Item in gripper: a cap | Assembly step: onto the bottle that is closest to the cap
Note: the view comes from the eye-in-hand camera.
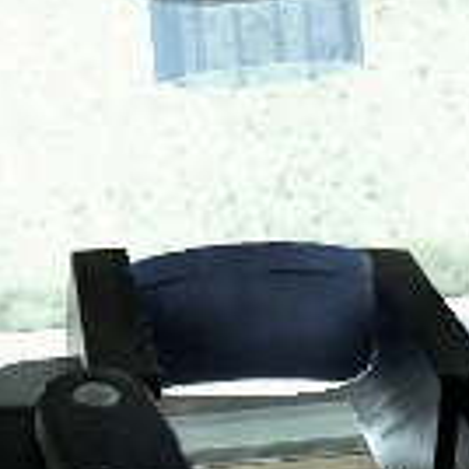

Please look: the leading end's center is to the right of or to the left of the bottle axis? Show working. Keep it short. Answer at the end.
Leading end at (242, 267), bottle at (261, 77)
Gap along the axis ≈ 23.9 mm
Pushed straight on, it lands at (227, 82)
Its miss has a component of 34.2 px to the left
Scale that way ≈ 7.86 px/mm
Offset = 34.2 / 7.86 = 4.4 mm
Answer: Left
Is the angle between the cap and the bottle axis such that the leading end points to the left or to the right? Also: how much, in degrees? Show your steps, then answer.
Leading end at (242, 267)
10 mm back along its center line: (248, 345)
If it were straight, that would be at (249, 345)
The difference has a component of 0.1 px to the left
At about 7.97 px/mm, that's 0.1 / 7.97 = 0.0 mm
Its rear end leans asin(0.0 / 10) = 0° that way
Answer: 0°
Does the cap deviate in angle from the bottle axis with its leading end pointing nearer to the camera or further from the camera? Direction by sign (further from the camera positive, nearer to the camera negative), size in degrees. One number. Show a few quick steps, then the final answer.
If it were straight, the cap would be seen about 92° from end-on
It's seen about 80° from end-on
Its rear end leans 92 - 80 = 12° nearer to the camera, so its leading end points further from the camera
Answer: 12
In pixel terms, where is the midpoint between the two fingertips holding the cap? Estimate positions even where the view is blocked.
(234, 316)
